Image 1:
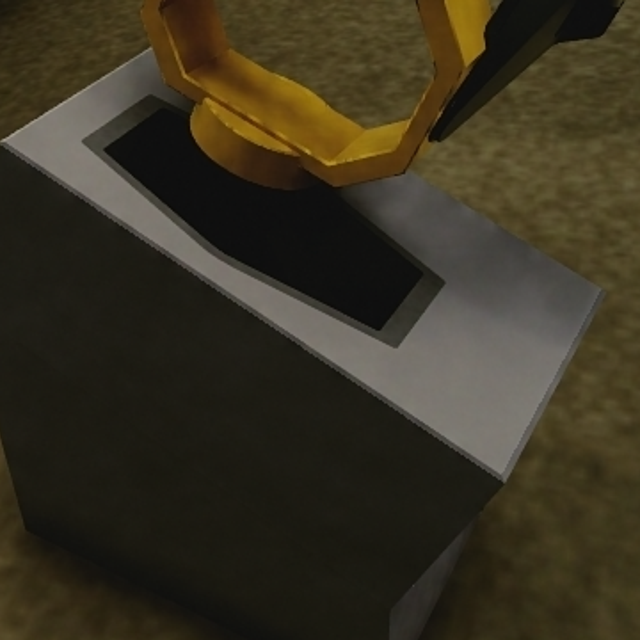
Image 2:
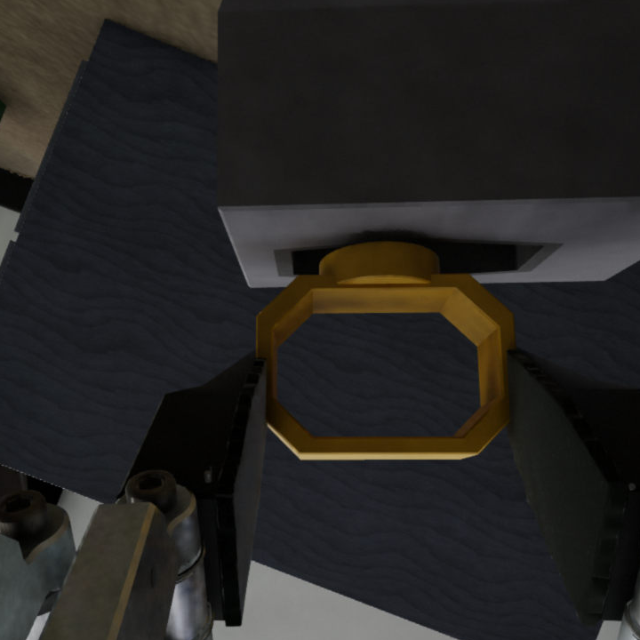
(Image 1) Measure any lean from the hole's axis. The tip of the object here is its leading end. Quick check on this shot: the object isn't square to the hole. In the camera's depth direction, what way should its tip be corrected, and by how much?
Away from the camera, 4°
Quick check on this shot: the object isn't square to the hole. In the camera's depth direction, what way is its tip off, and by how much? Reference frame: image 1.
Toward the camera, 4°
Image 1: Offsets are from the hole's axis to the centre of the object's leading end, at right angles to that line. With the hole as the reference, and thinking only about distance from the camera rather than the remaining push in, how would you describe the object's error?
Further from the camera than the target
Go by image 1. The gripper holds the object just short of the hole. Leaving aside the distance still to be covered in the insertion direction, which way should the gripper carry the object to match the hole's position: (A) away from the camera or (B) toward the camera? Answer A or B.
B
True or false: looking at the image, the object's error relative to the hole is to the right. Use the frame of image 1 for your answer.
False
